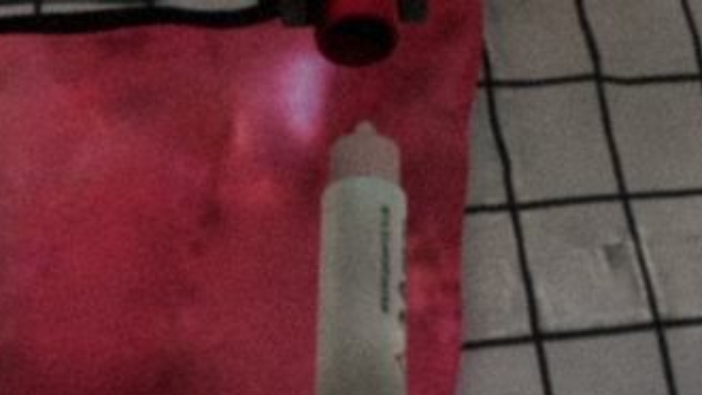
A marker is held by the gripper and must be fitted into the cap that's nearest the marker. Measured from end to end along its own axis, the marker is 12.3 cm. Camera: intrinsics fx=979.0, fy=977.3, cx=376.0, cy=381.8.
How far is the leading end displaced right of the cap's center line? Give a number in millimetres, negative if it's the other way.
0.2

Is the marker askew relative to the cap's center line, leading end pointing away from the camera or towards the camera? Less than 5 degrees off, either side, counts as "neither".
neither

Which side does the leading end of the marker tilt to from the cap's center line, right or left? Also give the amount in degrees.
right, 5 degrees

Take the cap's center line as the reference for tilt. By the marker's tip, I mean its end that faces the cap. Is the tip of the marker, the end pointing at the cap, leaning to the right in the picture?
Yes

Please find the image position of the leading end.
[365, 123]

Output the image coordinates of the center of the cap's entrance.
[358, 42]

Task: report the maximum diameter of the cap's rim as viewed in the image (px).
72 px

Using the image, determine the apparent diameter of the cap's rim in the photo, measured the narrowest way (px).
48 px

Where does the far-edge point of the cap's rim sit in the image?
[360, 65]

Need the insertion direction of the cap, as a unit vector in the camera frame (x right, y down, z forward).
[-0.07, -0.94, 0.34]

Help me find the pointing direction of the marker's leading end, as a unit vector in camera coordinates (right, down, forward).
[0.01, -0.95, 0.32]

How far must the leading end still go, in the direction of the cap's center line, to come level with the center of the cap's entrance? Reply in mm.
19.0 mm

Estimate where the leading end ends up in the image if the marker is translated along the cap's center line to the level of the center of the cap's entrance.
[358, 39]

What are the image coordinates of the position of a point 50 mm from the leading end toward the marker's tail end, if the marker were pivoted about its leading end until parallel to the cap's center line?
[385, 376]
